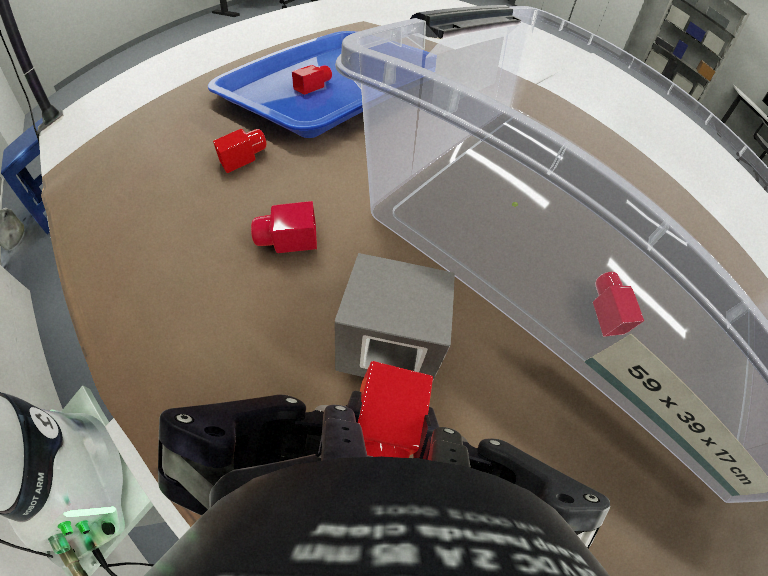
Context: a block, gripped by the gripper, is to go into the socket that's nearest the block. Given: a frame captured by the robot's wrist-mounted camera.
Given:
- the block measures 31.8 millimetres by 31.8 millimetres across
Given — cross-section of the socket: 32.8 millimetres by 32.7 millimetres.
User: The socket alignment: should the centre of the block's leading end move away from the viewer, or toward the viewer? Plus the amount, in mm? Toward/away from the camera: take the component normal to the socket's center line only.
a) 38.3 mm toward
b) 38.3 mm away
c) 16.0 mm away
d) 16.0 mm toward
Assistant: c
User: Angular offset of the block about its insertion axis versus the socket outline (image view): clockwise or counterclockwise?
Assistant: clockwise
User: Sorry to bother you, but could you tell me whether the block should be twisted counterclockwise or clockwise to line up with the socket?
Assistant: Counterclockwise
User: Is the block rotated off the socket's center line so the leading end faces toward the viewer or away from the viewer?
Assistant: toward
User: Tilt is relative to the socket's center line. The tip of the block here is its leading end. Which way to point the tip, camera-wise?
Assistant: Away from the camera.
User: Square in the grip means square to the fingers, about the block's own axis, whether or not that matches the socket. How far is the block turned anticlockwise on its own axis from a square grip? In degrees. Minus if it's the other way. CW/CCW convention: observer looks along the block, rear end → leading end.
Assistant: -5
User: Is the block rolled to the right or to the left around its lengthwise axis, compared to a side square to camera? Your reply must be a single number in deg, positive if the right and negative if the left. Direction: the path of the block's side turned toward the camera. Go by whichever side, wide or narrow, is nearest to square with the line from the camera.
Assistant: 9
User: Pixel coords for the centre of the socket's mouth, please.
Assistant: [391, 358]
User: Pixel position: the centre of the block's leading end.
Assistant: [395, 379]
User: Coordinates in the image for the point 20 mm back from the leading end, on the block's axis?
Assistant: [388, 415]
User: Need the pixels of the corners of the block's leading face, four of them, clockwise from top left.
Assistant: [371, 359], [433, 375], [415, 395], [361, 382]
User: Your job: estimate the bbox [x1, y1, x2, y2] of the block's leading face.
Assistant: [361, 359, 433, 395]
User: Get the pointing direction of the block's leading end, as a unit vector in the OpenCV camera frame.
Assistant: [0.19, -0.77, 0.61]
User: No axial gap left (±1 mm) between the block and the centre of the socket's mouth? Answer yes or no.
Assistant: no
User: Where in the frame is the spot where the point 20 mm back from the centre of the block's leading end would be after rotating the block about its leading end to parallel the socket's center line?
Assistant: [389, 413]
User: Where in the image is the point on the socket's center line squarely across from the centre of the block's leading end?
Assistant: [385, 390]
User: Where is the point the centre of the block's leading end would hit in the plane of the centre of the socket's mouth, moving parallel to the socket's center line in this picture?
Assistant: [401, 345]
